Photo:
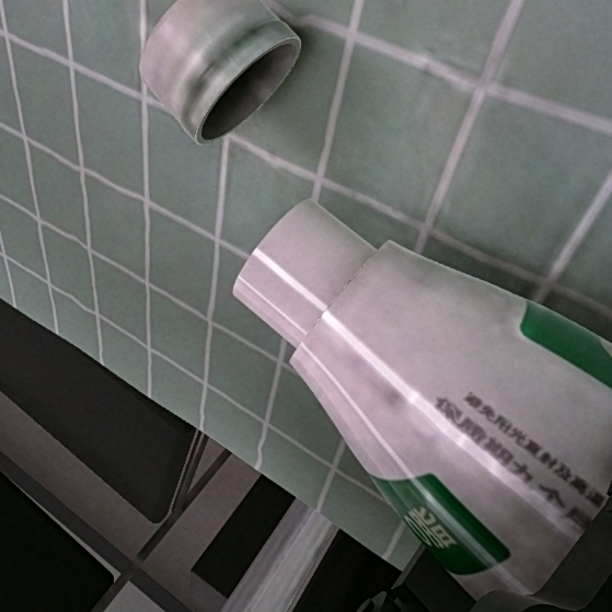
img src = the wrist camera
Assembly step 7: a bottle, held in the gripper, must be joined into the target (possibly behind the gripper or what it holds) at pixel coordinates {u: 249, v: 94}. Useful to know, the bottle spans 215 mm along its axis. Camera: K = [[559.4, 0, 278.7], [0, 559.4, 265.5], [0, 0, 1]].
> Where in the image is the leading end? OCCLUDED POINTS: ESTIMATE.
(274, 248)
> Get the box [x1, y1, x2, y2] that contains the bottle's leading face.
[232, 198, 313, 296]
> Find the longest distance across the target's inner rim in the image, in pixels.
131
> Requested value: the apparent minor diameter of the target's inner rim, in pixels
36
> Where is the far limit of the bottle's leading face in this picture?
(285, 252)
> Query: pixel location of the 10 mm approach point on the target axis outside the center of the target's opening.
(274, 121)
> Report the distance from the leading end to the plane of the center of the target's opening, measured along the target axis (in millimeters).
35
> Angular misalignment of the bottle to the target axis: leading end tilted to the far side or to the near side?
far side
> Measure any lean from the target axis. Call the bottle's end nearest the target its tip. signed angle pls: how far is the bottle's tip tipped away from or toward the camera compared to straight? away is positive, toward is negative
+9°
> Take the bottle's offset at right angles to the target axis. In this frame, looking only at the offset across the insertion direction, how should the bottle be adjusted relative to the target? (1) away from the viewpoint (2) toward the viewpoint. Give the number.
1
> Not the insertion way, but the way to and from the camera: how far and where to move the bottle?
12 mm farther from the camera
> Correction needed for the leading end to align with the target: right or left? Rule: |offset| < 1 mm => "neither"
right
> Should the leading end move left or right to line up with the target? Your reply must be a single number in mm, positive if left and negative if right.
-22
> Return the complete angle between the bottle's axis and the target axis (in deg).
12
